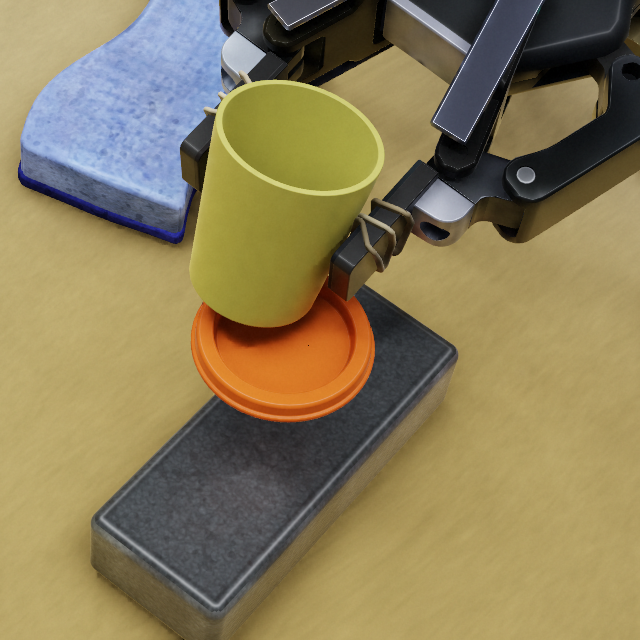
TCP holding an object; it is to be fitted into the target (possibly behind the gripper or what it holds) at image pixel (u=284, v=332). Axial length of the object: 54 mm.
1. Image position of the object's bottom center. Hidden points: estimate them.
x=252, y=281
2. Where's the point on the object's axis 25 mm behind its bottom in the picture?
x=273, y=216
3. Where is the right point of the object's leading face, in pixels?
x=314, y=297
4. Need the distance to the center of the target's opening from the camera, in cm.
48.0 cm
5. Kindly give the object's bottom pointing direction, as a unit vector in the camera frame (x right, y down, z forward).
[-0.26, 0.68, 0.68]
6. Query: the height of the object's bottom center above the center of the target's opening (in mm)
8
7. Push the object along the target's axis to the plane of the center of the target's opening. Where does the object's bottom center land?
x=249, y=297
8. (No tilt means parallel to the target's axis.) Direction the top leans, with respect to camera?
Away from the camera.
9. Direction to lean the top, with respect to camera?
Toward the camera.
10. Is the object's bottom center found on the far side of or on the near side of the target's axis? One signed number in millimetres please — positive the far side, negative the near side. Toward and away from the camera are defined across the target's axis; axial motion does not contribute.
+10
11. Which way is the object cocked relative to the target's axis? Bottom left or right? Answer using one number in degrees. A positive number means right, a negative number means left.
-7.5
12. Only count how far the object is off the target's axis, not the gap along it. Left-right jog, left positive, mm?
-11 mm
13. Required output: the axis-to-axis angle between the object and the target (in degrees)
13.2
